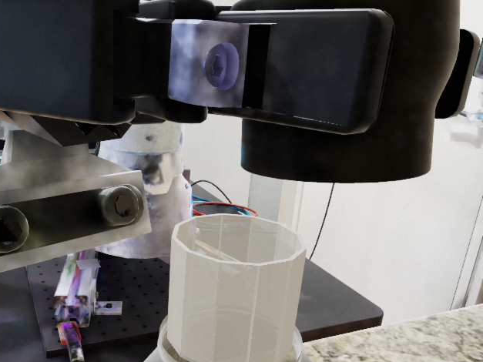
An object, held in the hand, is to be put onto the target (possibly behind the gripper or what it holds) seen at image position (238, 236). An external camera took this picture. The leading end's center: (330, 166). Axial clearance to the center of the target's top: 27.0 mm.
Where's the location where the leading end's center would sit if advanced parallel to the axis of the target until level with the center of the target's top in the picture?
(315, 260)

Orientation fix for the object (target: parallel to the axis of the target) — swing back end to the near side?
Yes

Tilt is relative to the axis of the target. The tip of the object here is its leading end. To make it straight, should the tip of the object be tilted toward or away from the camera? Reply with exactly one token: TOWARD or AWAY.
AWAY

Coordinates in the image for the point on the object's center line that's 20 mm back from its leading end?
(336, 86)

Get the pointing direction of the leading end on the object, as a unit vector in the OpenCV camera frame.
[0.01, 0.96, 0.28]

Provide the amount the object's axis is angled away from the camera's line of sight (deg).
81

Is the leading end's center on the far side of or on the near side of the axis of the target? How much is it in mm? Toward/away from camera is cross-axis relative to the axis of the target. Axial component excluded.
11 mm to the near side

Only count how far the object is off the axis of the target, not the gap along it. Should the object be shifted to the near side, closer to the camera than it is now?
No

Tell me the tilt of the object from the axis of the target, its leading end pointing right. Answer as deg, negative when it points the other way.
5
